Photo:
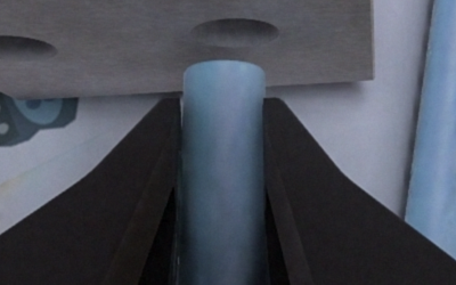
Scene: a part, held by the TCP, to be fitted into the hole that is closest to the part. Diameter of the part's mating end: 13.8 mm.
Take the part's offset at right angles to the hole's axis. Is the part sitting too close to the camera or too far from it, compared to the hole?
Too far
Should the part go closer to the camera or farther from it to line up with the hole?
Closer
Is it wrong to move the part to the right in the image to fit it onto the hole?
No
